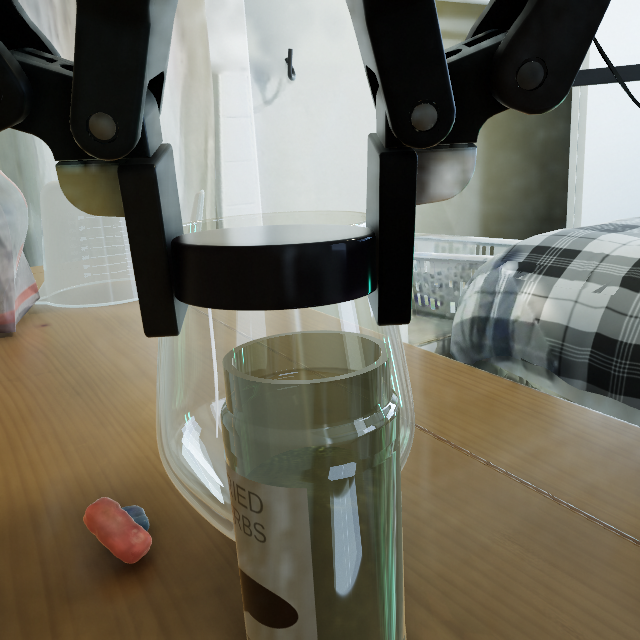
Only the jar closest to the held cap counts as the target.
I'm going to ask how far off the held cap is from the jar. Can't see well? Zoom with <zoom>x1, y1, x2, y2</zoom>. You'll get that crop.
<zoom>150, 110, 510, 470</zoom>
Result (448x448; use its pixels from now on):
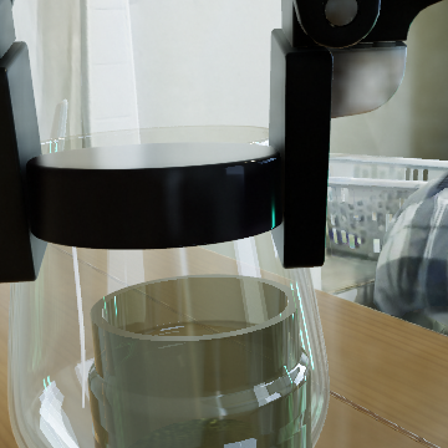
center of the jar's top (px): [195, 303]
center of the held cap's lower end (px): [158, 222]
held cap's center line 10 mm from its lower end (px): [155, 165]
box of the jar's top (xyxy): [91, 274, 299, 340]
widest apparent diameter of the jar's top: 208 px
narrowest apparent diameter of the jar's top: 65 px
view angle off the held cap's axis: 79 degrees
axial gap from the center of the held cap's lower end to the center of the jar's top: 16 mm
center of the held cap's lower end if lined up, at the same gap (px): [189, 217]
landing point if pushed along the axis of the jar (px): [165, 308]
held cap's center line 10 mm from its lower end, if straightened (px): [154, 165]
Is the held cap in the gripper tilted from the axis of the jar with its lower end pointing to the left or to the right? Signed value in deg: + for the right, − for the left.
-1
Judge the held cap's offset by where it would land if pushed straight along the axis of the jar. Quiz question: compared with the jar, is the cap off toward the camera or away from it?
Toward it
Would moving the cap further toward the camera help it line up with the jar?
No
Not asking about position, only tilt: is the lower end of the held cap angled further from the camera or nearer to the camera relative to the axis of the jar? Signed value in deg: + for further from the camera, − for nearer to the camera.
-1
